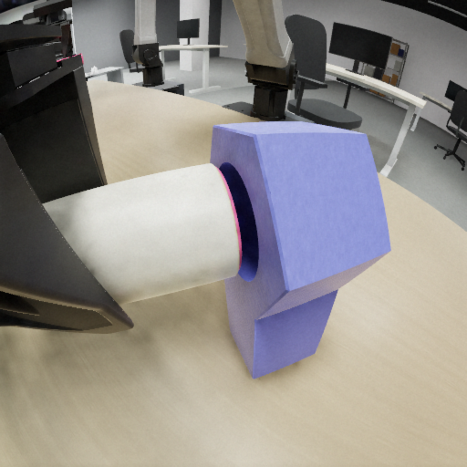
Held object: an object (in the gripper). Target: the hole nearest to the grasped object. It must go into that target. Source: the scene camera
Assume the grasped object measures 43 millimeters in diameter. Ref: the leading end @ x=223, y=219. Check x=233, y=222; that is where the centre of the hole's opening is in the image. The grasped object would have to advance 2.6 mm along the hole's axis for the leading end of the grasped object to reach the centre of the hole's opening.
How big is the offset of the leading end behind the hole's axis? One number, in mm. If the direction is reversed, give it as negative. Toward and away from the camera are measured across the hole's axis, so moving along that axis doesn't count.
+3.9
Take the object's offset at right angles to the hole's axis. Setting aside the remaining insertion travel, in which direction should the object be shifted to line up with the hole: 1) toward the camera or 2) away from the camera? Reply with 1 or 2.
1
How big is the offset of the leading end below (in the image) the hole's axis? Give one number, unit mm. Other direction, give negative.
-1.9
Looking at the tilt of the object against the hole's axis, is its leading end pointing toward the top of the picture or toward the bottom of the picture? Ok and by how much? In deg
up, 1°
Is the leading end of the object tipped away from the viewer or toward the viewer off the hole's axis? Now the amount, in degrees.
toward, 1°
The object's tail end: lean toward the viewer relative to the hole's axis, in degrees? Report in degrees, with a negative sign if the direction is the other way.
-1
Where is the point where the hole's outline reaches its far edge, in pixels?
x=220, y=224
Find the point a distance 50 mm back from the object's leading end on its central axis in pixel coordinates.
x=93, y=249
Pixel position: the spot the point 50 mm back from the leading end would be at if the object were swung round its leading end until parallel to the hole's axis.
x=92, y=247
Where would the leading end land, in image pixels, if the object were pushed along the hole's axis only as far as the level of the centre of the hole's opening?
x=229, y=218
